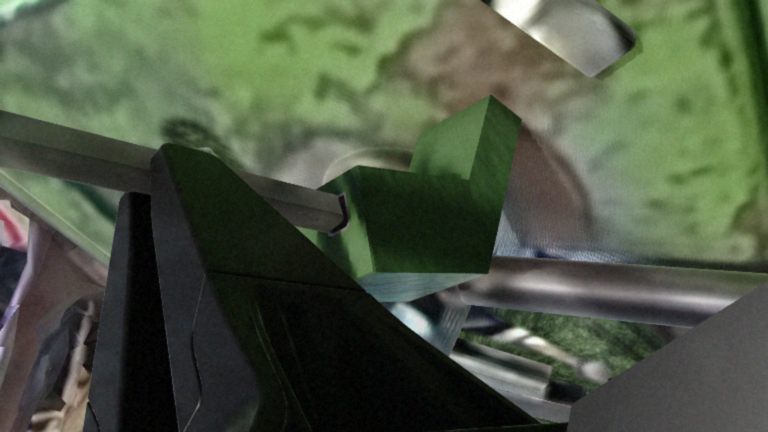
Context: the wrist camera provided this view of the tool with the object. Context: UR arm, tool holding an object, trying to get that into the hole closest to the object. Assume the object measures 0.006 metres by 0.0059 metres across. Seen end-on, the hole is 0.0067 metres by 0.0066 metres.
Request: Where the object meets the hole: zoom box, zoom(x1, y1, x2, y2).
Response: zoom(240, 130, 390, 280)
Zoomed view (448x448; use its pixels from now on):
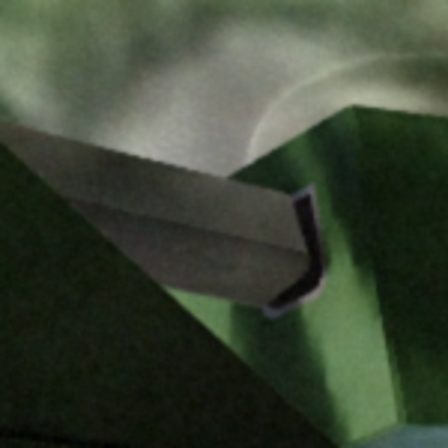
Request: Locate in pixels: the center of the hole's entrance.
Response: (287, 254)
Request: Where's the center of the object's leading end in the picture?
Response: (281, 256)
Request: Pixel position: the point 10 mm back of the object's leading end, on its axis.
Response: (167, 230)
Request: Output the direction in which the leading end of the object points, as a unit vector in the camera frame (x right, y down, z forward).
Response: [0.68, 0.16, 0.71]
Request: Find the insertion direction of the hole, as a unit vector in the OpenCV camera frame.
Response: [0.75, 0.06, 0.66]
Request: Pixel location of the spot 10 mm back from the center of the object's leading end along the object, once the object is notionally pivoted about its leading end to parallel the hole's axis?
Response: (158, 246)
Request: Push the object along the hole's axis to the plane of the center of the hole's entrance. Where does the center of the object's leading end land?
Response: (303, 257)
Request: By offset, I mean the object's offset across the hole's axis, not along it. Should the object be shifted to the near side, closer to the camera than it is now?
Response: No
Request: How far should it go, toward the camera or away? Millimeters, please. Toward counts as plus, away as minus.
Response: -2 mm
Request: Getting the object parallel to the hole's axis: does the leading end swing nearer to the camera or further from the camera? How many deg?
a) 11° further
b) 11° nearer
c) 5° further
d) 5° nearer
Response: d
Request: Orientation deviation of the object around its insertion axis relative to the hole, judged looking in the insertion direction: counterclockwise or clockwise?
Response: counterclockwise
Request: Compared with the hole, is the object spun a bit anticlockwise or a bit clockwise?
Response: anticlockwise
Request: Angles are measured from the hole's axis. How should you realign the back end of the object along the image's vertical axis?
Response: Tilt it down
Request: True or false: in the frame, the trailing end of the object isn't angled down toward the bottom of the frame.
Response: True
